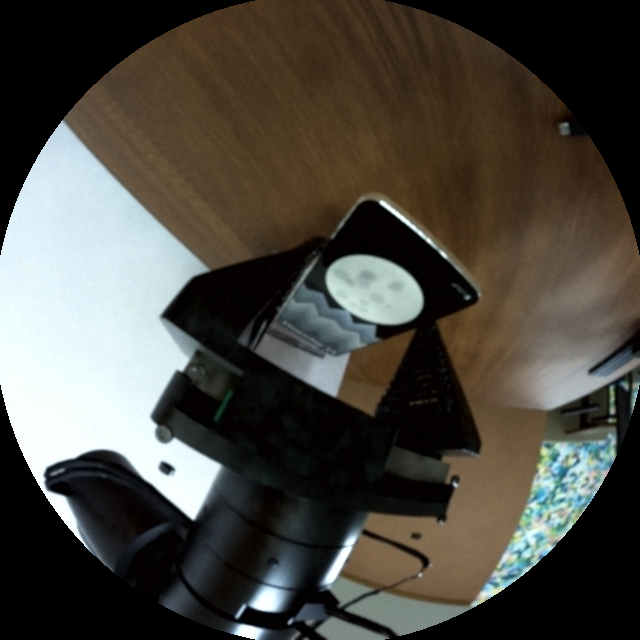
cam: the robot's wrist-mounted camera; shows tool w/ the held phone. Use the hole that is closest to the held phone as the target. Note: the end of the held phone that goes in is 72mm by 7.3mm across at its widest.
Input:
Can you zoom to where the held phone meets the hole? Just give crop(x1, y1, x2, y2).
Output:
crop(190, 160, 450, 420)
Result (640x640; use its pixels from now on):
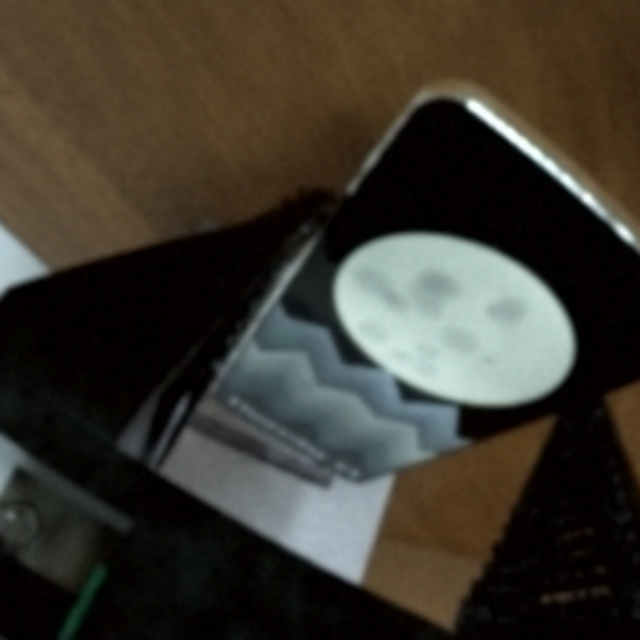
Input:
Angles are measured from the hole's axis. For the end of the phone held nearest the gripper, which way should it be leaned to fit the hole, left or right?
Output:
left
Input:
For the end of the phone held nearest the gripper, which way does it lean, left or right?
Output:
right
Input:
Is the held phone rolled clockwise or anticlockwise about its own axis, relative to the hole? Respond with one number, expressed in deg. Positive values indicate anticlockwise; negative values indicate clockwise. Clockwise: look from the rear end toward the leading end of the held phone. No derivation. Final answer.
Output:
-6
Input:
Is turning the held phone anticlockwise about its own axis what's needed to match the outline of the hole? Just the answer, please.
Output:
yes
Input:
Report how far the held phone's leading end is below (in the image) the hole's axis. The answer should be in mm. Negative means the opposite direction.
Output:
-1.2
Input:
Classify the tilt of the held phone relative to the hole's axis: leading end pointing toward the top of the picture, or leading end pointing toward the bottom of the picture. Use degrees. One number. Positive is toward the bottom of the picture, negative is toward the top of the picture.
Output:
2
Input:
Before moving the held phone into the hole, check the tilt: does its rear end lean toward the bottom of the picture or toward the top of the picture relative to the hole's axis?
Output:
up
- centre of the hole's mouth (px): [261, 451]
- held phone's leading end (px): [286, 436]
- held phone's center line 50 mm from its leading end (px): [335, 402]
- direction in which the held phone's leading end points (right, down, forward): [-0.37, 0.29, 0.88]
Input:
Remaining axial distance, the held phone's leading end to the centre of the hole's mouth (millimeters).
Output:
Can't tell exactly at this size: about 11 to 37 mm. A closer look would help.
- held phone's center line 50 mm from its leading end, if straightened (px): [331, 407]
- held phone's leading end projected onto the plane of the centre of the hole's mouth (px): [266, 449]
